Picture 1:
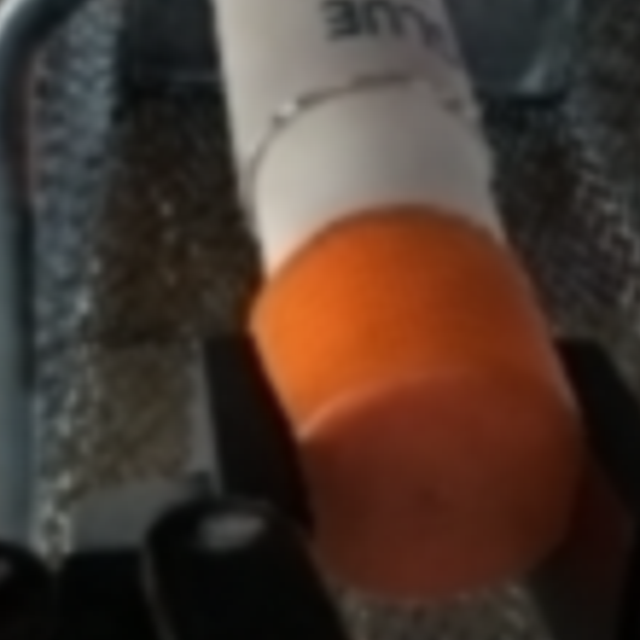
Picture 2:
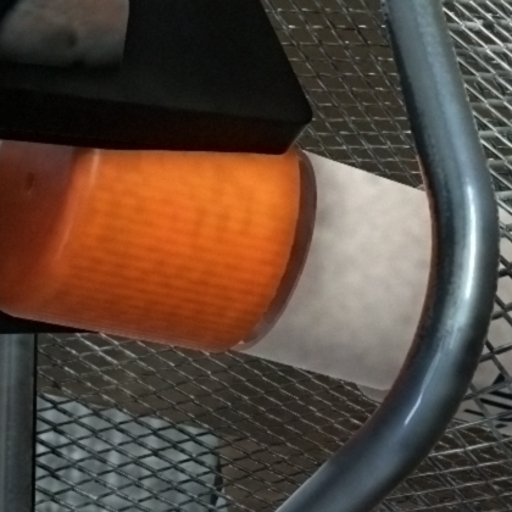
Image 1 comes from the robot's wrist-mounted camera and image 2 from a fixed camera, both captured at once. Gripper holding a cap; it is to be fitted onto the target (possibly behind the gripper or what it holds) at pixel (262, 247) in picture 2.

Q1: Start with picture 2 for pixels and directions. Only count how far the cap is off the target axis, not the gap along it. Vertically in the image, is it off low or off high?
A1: High
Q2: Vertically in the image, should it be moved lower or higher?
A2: Lower
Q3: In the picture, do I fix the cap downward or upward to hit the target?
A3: Fix it downward in the picture.
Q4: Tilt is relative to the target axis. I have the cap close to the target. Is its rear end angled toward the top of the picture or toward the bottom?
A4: Bottom
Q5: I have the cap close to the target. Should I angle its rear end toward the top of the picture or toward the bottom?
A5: Top
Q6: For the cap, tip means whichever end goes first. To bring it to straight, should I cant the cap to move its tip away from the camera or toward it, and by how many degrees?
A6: Tip toward the camera, 4.5°
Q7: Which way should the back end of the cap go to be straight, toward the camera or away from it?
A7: Away from the camera, by 4.5°.
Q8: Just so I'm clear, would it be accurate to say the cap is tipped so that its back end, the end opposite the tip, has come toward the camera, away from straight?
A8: Yes
